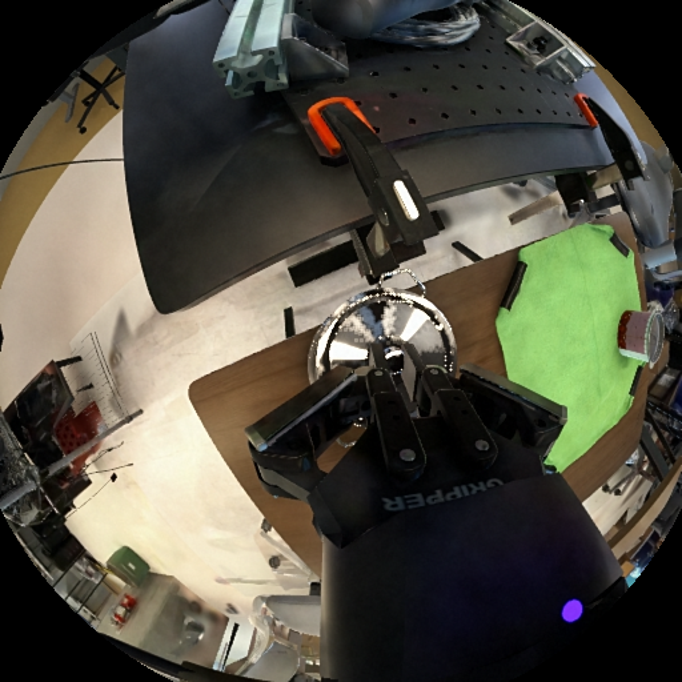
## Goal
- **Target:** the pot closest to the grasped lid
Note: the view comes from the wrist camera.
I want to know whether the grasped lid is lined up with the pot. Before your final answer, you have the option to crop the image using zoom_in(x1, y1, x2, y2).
zoom_in(260, 210, 570, 520)
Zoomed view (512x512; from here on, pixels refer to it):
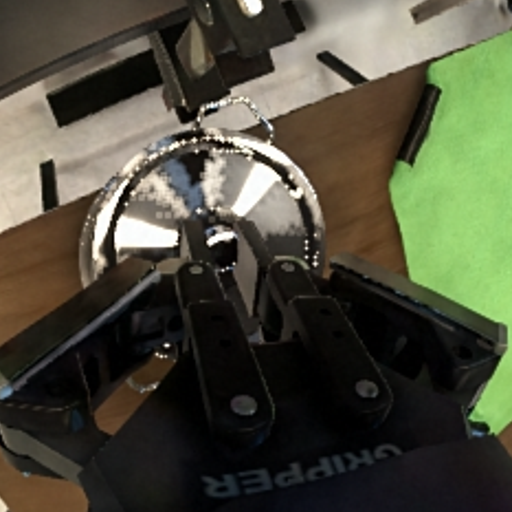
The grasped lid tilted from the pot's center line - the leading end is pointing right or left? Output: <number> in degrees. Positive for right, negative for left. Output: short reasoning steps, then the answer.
Leading end at [214, 247]
10 mm back along its center line: [219, 248]
If it were straight, that would be at [218, 253]
The difference has a component of 0.0 px right
At about 2.53 px/mm, that's 0.0 / 2.53 = 0.0 mm
Its back end leans asin(0.0 / 10) = 0° that way
So: 0
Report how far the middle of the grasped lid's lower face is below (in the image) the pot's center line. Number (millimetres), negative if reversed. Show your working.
Leading end at [214, 247], pot at [192, 259]
Gap along the axis ≈ 10.5 mm
Pushed straight on, it lands at [210, 242]
Its miss has a component of 17.1 px up in the image
Scale that way ≈ 2.25 px/mm
Offset = 17.1 / 2.25 = 7.6 mm
So: -7.6
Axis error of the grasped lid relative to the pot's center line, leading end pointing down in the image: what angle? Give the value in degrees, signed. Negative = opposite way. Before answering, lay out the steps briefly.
Leading end at [214, 247]
10 mm back along its center line: [219, 248]
If it were straight, that would be at [218, 253]
The difference has a component of 4.7 px up in the image
At about 2.53 px/mm, that's 4.7 / 2.53 = 1.9 mm
Its back end leans asin(1.9 / 10) = 11° that way, so its leading end points down in the image
So: +11
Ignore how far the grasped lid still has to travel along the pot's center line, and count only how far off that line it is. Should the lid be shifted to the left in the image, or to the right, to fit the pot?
It should be shifted to the left.
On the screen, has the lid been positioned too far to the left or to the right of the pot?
It has been positioned too far to the right.
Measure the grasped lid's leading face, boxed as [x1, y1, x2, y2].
[94, 128, 324, 364]
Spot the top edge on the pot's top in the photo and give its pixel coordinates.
[194, 143]
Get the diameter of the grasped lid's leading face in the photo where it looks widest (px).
236
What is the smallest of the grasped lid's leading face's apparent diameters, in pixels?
228
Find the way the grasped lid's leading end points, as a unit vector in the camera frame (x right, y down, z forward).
[0.01, 0.03, 1.00]
